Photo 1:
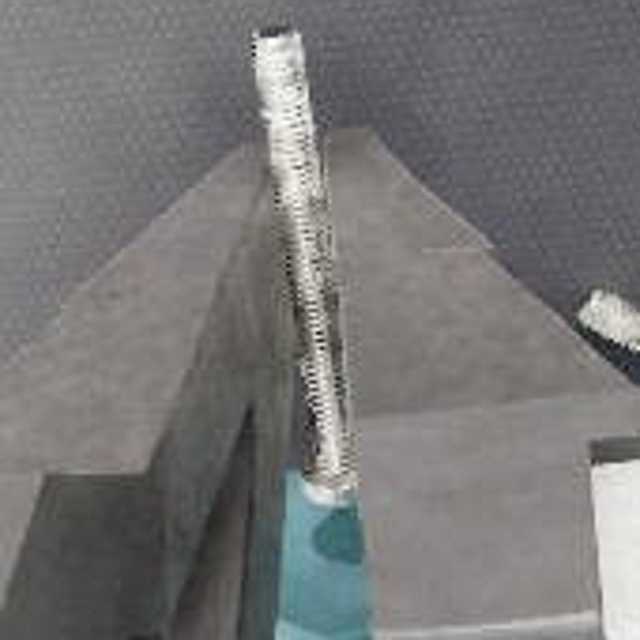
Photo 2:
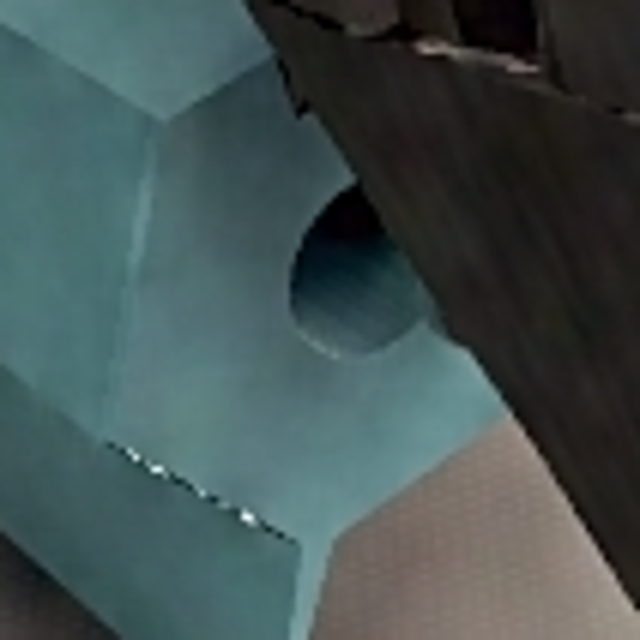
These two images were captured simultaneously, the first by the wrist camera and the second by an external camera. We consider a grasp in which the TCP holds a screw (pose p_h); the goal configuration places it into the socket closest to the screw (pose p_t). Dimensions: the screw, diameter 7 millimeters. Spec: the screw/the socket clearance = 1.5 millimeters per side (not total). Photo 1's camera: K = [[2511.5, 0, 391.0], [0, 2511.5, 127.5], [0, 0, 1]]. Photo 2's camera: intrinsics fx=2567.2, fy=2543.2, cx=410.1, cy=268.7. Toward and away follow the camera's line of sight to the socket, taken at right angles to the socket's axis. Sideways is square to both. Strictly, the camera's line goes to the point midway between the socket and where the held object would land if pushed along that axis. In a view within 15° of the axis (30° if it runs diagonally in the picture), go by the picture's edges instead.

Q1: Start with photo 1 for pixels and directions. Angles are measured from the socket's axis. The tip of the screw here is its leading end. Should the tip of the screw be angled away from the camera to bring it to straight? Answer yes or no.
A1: no
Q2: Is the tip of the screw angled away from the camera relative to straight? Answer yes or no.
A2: yes
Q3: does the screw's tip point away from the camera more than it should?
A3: yes
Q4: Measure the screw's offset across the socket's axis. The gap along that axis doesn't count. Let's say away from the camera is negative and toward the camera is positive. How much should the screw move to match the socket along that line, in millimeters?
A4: -1.5 mm
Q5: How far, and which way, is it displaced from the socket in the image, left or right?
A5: 1.5 mm left
